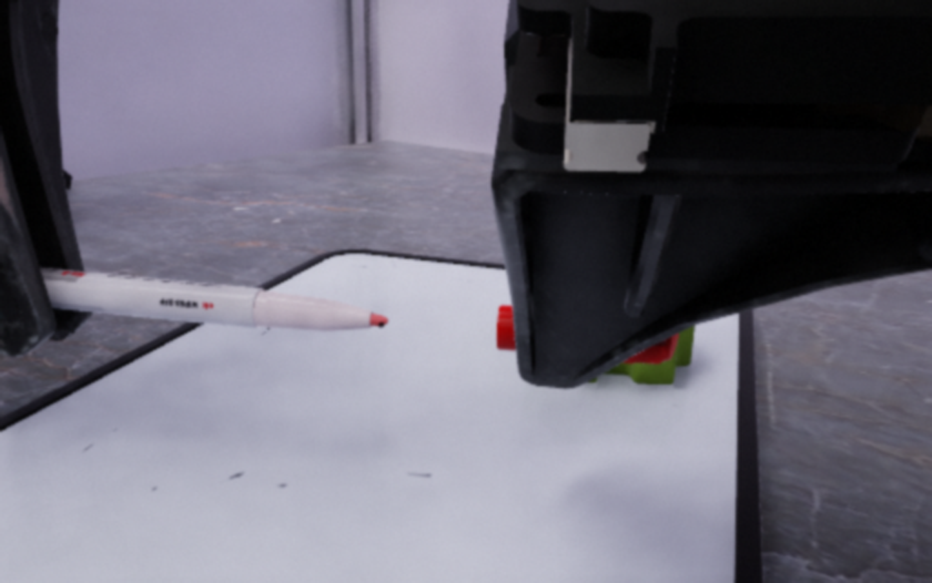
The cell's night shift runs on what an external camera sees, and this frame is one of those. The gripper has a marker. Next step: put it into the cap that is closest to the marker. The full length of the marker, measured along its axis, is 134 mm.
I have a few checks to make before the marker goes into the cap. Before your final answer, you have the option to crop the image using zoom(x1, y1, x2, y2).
zoom(250, 180, 560, 490)
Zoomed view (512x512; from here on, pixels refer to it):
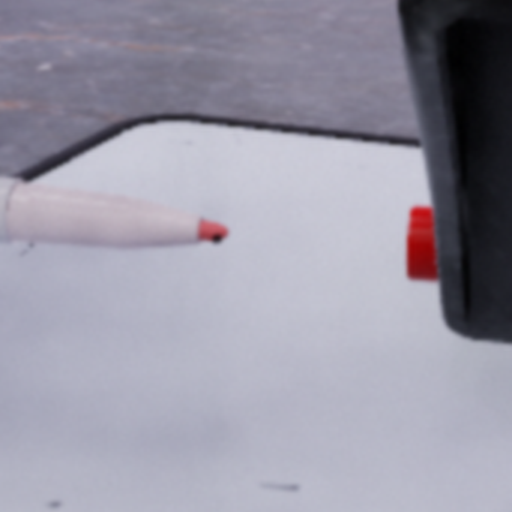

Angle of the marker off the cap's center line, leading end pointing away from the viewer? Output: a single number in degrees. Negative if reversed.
2

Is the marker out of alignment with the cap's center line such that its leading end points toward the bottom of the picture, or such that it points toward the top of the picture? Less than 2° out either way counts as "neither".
Down

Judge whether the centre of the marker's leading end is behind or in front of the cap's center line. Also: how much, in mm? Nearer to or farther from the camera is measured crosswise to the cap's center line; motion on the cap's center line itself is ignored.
Can't tell exactly from this view: probably between 5.0 mm in front and 14.0 mm behind. I'd look again from closer, or from another side.

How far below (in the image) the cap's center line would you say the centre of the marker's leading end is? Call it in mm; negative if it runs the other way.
0.0
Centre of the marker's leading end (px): (228, 233)
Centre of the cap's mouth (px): (410, 243)
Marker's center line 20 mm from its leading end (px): (98, 220)
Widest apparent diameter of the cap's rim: 62 px
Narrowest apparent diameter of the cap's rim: 6 px
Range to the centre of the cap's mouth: 17.8 cm
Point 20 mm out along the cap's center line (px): (272, 236)
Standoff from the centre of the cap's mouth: 27.8 mm
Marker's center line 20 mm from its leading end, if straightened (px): (99, 227)
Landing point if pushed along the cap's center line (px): (413, 243)
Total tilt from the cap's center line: 3°
